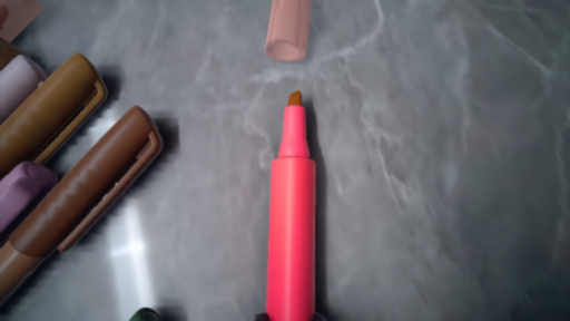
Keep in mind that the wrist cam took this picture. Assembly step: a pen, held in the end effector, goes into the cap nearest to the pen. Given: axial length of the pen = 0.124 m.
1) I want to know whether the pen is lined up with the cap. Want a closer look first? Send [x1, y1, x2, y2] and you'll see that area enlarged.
[210, 0, 390, 180]
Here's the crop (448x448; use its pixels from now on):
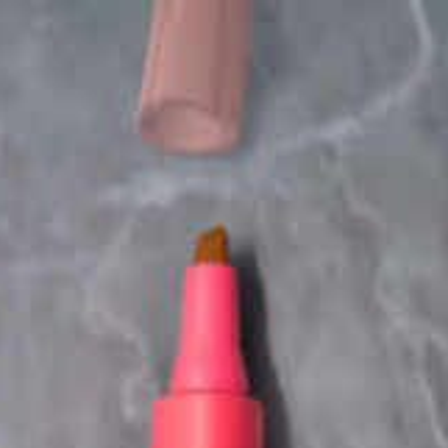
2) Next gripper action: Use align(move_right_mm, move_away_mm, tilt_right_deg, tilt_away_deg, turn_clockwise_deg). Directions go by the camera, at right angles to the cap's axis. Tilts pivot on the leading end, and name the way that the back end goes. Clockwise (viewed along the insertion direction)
align(-6.4, 0.4, -6, 0, 0)
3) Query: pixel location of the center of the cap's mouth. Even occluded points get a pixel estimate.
(184, 128)
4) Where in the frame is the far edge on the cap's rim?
(182, 148)
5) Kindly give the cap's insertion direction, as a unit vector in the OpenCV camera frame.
[0.12, -0.97, 0.20]
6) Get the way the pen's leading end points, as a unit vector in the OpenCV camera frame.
[0.03, -0.98, 0.19]
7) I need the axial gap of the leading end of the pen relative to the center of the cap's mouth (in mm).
14.9 mm
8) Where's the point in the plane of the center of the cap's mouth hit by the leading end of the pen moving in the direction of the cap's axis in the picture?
(226, 133)
